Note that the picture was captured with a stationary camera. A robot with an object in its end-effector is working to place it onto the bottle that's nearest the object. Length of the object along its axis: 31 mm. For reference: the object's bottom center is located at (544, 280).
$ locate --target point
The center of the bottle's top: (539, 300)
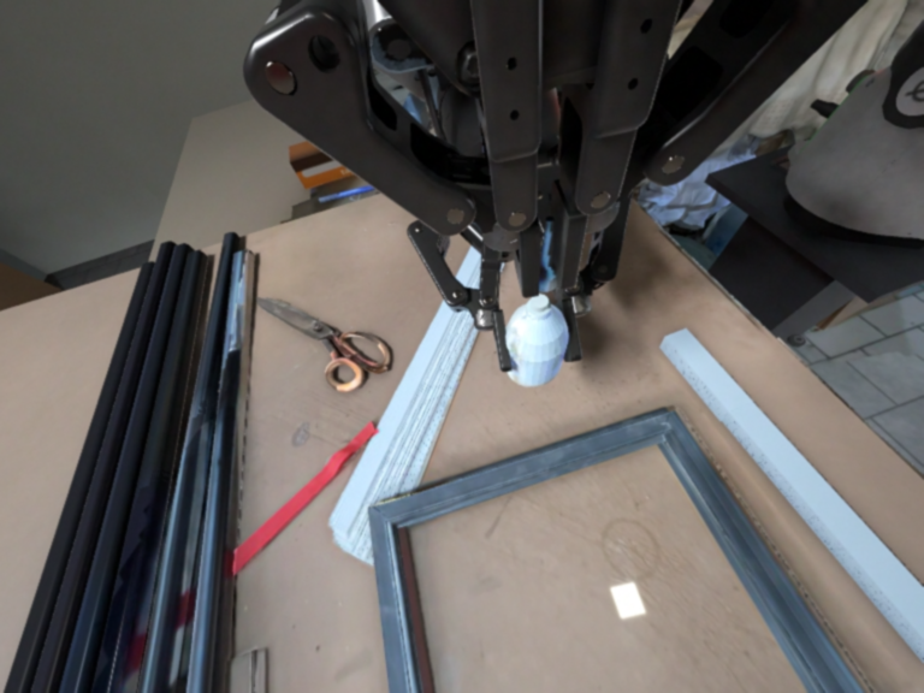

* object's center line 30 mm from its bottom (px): (550, 223)
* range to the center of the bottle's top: 17.1 cm
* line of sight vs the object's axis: 42 degrees
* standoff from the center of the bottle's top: 24 mm
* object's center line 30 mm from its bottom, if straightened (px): (551, 223)
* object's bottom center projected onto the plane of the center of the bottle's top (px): (540, 313)
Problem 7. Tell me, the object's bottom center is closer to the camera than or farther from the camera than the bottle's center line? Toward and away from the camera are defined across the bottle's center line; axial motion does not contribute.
closer
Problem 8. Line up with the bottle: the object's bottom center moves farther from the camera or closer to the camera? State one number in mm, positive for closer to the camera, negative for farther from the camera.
-8
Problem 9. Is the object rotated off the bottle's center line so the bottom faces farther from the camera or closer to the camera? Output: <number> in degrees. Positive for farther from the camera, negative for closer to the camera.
-1
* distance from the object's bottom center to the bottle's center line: 8 mm
